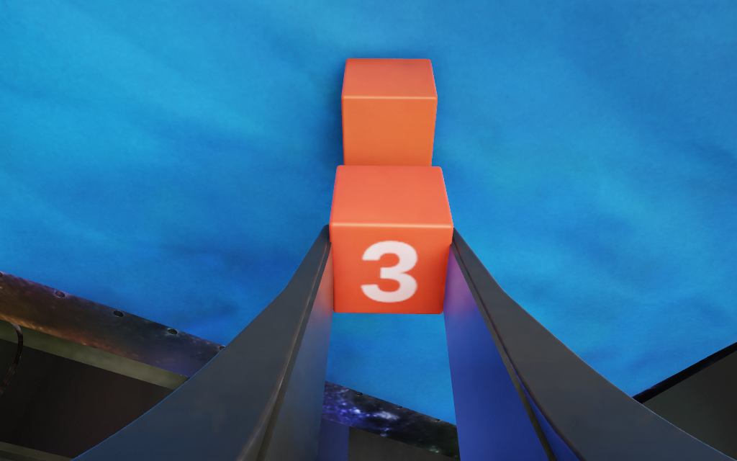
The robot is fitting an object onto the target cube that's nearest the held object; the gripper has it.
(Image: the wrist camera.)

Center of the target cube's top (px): (388, 139)
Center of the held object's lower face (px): (387, 208)
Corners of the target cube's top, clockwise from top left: (340, 95), (438, 96), (430, 177), (343, 176)
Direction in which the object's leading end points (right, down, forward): [0.01, -0.58, 0.81]
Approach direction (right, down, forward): [0.02, -0.66, 0.76]
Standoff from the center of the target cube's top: 24.5 mm
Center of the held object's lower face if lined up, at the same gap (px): (389, 183)
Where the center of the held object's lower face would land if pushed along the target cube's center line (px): (387, 163)
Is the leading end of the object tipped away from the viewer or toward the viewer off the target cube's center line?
Away
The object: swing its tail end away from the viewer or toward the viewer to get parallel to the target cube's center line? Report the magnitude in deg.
5.3° away
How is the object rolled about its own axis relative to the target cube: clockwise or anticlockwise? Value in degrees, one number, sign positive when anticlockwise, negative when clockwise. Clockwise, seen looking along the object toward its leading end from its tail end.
-0.2
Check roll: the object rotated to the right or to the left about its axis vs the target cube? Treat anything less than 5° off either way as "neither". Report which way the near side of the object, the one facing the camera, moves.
neither
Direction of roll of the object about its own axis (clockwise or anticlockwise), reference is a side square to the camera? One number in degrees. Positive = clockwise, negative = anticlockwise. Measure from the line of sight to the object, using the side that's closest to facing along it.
3.0
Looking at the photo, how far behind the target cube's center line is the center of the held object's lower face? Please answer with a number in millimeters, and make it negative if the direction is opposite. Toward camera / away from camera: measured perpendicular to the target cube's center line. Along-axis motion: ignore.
9.2
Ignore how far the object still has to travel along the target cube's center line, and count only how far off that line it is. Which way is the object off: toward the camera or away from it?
Away from the camera, 9.2 mm.
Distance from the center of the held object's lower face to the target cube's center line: 9.2 mm
